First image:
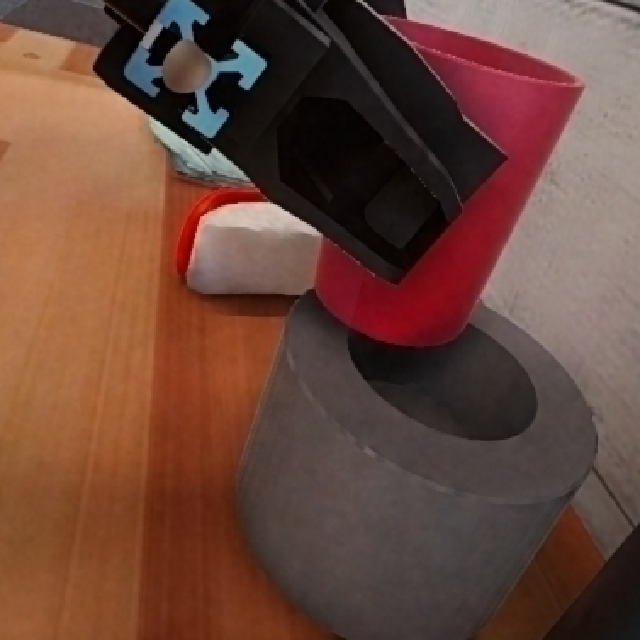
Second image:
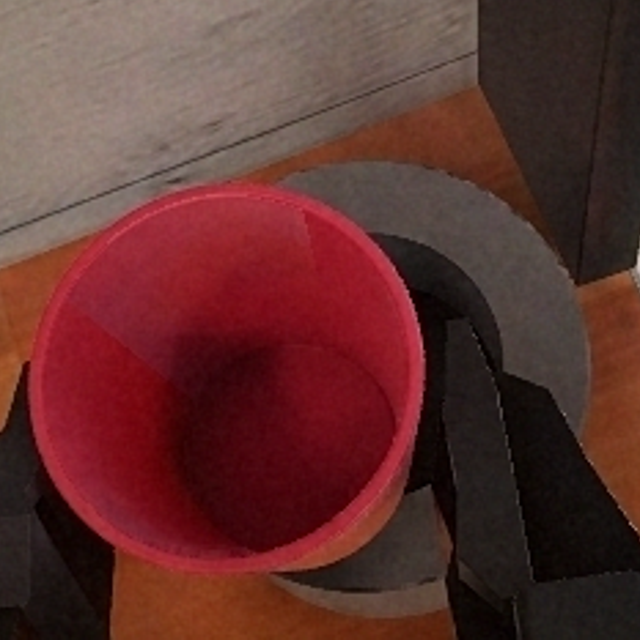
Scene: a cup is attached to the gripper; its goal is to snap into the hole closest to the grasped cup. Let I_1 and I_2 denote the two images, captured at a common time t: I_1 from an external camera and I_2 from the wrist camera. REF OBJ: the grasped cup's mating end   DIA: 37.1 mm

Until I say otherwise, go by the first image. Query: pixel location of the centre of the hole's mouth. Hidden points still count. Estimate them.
(442, 363)
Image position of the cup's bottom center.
(389, 299)
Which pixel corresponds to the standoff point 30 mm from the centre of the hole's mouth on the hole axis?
(501, 238)
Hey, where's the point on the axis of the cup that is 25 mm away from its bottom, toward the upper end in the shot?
(423, 196)
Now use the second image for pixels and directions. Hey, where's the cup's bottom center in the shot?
(292, 448)
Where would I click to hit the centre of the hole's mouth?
(363, 362)
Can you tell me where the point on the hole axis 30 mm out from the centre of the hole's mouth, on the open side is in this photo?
(343, 299)
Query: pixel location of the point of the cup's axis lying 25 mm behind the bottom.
(266, 418)
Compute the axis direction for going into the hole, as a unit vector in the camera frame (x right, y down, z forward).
[0.10, 0.35, 0.93]
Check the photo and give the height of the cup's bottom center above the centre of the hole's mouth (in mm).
4.6
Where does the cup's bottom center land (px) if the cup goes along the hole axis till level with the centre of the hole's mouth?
(297, 455)
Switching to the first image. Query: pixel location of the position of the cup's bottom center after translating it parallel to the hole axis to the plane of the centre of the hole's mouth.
(382, 316)
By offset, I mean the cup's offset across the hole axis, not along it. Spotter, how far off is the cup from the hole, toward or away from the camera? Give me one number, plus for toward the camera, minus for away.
-6.7 mm
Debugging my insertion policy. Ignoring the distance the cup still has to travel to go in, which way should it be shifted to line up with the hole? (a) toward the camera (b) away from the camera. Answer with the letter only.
a
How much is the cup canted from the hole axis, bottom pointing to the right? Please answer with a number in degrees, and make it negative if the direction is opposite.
3
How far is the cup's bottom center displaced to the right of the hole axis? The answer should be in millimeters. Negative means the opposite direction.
-15.5
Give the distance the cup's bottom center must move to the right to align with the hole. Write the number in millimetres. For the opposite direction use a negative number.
15.5
